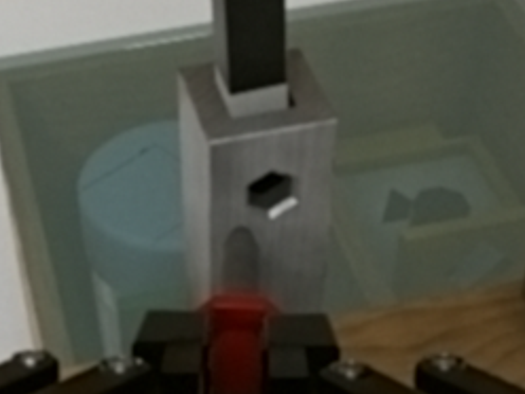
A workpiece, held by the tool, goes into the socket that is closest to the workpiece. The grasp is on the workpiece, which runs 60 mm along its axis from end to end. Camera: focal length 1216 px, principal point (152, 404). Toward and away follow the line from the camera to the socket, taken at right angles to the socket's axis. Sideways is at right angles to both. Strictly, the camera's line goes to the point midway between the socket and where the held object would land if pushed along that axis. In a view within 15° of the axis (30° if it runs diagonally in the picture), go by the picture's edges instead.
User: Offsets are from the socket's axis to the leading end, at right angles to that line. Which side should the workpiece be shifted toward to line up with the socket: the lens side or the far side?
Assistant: the lens side
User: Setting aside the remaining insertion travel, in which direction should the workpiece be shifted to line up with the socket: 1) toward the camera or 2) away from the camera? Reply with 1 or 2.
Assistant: 1
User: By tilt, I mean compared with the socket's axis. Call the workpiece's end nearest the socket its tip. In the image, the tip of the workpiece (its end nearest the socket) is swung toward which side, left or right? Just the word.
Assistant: right
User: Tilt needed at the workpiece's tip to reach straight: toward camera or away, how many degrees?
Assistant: Toward, 14°
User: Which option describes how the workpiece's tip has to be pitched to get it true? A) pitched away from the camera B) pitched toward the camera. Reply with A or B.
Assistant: B
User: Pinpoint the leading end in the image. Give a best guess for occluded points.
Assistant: (241, 233)
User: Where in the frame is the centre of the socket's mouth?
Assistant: (271, 194)
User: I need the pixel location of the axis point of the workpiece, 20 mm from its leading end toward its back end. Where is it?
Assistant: (238, 310)
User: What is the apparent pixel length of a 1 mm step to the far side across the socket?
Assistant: 4.8
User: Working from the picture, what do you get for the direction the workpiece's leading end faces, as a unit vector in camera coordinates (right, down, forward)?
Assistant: [0.07, -0.65, 0.75]
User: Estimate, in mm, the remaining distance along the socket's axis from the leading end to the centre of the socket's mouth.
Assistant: 3.8 mm
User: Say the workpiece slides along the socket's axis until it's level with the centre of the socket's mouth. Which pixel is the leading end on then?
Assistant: (234, 218)
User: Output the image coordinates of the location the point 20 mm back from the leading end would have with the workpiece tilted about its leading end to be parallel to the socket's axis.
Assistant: (276, 323)
